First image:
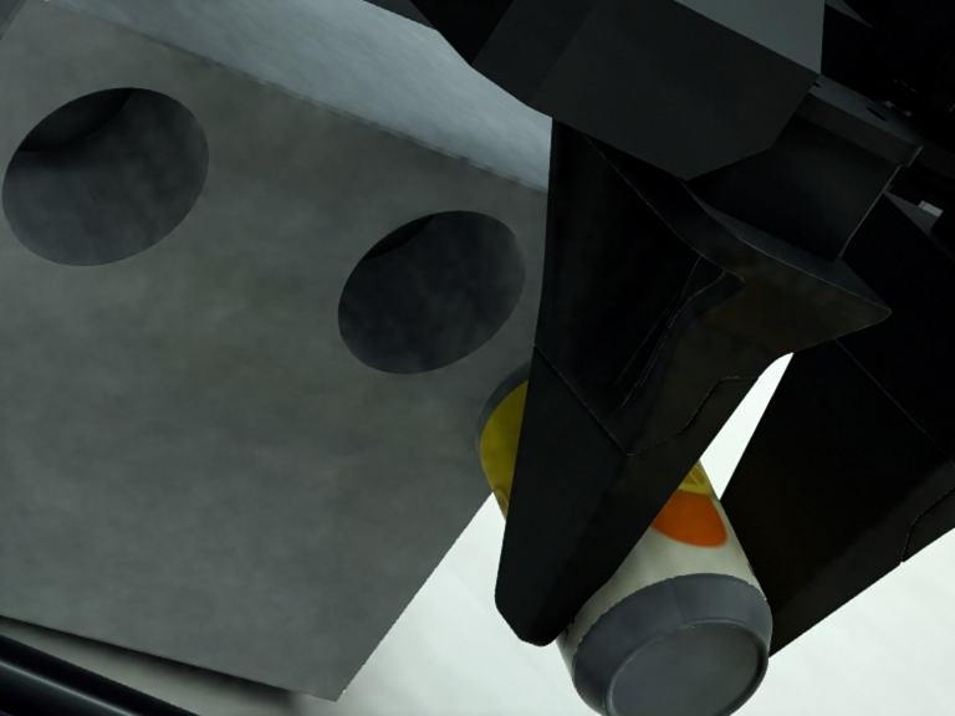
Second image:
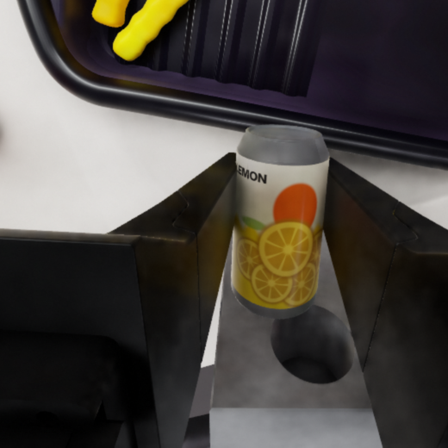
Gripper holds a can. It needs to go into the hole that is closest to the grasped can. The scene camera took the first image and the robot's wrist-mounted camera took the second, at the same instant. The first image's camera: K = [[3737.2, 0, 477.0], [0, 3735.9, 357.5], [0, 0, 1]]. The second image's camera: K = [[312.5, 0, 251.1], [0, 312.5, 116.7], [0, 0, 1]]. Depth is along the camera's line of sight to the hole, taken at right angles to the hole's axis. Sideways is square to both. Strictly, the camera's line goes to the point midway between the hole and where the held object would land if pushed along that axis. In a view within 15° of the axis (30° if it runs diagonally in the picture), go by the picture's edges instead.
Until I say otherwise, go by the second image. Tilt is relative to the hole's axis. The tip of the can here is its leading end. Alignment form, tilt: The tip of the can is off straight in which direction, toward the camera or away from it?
The tip is off straight by 7° toward the camera.
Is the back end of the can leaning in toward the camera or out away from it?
away
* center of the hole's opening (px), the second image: [311, 338]
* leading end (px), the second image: [273, 287]
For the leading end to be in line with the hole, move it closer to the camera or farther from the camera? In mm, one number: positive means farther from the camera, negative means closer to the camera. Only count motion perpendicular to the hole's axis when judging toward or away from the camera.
3.2
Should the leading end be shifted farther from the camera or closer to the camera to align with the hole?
farther
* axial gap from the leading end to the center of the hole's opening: 22.3 mm
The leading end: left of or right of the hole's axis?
left
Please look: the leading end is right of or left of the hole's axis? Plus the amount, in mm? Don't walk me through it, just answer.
14.0 mm left
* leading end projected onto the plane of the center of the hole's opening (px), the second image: [270, 339]
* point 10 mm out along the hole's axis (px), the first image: [457, 335]
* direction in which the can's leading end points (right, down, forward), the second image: [-0.05, 0.99, 0.15]
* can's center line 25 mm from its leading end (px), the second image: [278, 216]
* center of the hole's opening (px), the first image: [432, 293]
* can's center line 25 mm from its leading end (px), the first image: [621, 535]
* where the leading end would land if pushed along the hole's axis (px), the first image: [507, 317]
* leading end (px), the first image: [566, 410]
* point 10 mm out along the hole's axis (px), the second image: [313, 316]
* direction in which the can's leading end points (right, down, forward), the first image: [-0.28, -0.68, 0.68]
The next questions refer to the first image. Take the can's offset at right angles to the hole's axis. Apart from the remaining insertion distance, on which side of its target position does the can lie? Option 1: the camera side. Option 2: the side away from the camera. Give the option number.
2
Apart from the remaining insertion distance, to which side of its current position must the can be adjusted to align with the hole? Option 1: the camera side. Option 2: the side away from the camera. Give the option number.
1
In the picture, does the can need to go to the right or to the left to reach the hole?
It needs to go to the left.
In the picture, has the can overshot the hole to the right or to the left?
It has overshot to the right.
